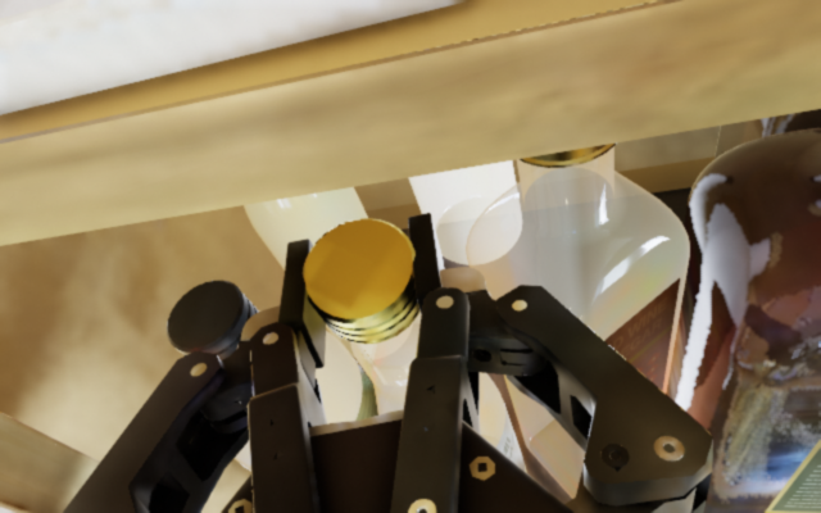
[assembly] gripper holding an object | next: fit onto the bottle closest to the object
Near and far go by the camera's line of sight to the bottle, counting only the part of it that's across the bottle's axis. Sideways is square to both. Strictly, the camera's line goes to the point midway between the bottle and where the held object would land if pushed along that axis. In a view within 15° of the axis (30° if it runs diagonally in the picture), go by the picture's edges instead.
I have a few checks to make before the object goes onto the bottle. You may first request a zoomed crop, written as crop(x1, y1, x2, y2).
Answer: crop(280, 200, 490, 410)
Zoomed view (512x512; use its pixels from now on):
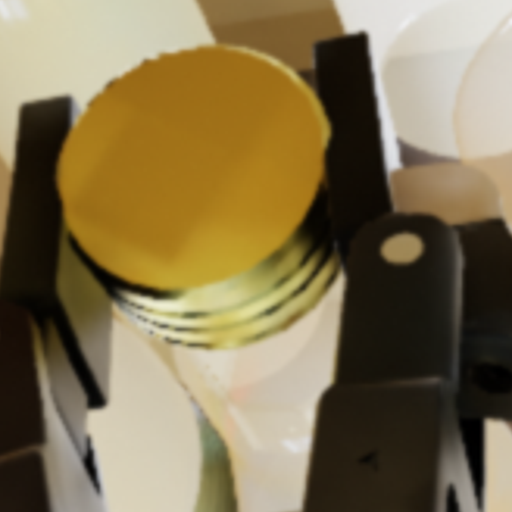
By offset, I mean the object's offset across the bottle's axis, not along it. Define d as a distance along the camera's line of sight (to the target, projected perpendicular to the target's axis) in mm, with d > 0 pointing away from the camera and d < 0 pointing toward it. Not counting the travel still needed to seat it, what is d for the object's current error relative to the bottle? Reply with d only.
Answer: 2.0
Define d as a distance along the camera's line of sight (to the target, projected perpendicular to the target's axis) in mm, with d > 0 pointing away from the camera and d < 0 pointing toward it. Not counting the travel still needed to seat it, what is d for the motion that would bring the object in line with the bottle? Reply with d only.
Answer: -2.0
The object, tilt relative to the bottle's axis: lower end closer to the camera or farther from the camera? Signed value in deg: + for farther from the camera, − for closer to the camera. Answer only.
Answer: 10
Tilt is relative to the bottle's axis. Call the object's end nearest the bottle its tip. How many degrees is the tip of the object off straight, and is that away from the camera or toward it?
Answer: 10°, away from the camera
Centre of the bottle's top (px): [281, 320]
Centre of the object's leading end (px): [225, 225]
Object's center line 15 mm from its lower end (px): [195, 173]
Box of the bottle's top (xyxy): [171, 225, 394, 425]
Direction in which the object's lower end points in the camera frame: [0.18, 0.47, 0.87]
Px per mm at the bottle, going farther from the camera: 6.0
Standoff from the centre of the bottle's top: 0.0226 m
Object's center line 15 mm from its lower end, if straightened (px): [187, 158]
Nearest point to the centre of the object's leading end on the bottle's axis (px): [233, 234]
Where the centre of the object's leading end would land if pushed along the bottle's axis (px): [273, 311]
